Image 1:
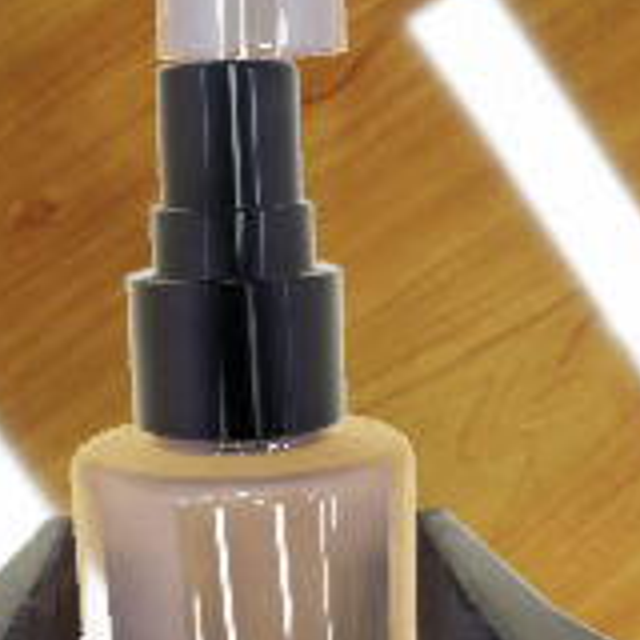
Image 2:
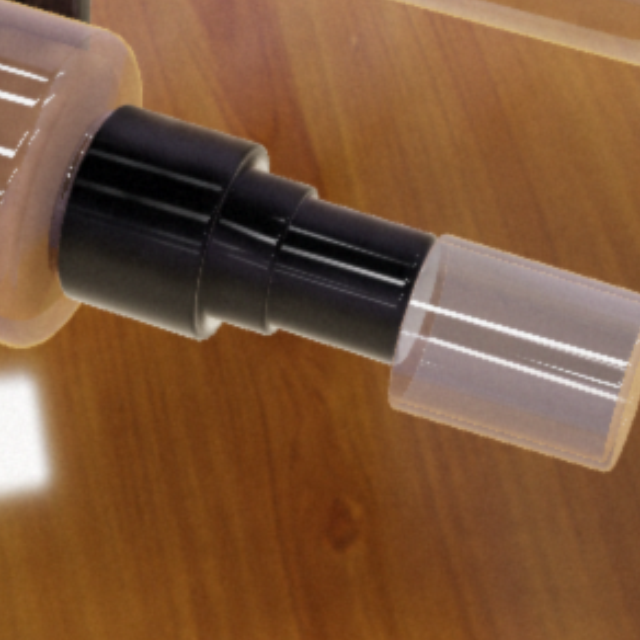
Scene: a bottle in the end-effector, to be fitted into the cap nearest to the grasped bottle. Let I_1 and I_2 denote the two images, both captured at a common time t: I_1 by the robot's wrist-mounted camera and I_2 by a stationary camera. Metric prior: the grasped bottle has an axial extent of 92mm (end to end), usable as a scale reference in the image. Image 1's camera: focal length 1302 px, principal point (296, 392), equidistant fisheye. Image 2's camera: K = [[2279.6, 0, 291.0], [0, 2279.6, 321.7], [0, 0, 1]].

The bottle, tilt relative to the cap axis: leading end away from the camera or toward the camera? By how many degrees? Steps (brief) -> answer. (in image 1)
Leading end at (226, 63)
50 mm back along its center line: (245, 531)
If it were straight, that would be at (245, 529)
The difference has a component of 2.3 px toward the camera
At about 2.76 px/mm, that's 2.3 / 2.76 = 0.8 mm
Its back end leans asin(0.8 / 50) = 1° that way, so its leading end points away from the camera
=> away, 1°
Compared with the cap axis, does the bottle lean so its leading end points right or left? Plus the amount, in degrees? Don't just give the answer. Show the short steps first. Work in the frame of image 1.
Leading end at (226, 63)
50 mm back along its center line: (245, 531)
If it were straight, that would be at (245, 529)
The difference has a component of 0.4 px left
At about 9.17 px/mm, that's 0.4 / 9.17 = 0.0 mm
Its back end leans asin(0.0 / 50) = 0° that way
=> 0°
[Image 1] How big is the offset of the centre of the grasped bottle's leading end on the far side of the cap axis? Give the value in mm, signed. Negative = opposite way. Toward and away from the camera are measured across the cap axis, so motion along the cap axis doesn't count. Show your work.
Image 1: leading end at (226, 63), cap at (252, 54)
Image 2: leading end at (419, 301), cap at (419, 321)
Let g be the gap along the axis, d the offset away from image 1's camera, and s the offset to the right in image 1
s ≈ -2.7 mm
In image 1 it looks 0.9 mm out along the axis: 1.0 g + 0.06 d = 0.9
In image 2 it looks -2.0 mm across the axis (down is positive): 0.61 d + 0.79 s = -2.0
Solving: g = 0.9 mm, d = 0.2 mm
=> +0.2
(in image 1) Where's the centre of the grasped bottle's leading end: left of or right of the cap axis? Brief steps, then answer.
Leading end at (226, 63), cap at (252, 54)
Gap along the axis ≈ 0.9 mm
Pushed straight in, it lands at (226, 55)
Its miss has a component of 26.4 px left
Scale that way ≈ 9.67 px/mm
Offset = 26.4 / 9.67 = 2.7 mm
=> left
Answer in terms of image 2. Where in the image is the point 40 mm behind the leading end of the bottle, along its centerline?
(79, 195)
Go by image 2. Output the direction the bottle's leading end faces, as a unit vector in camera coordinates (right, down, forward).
[0.93, 0.30, -0.21]
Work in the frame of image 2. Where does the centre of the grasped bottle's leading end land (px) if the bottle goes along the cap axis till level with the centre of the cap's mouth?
(427, 304)
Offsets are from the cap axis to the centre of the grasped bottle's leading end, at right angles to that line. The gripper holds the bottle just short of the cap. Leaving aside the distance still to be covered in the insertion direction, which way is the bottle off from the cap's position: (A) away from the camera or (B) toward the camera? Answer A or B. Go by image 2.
A
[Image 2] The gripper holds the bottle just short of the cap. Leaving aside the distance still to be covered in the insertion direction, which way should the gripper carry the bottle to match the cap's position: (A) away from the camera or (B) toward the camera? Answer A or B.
B
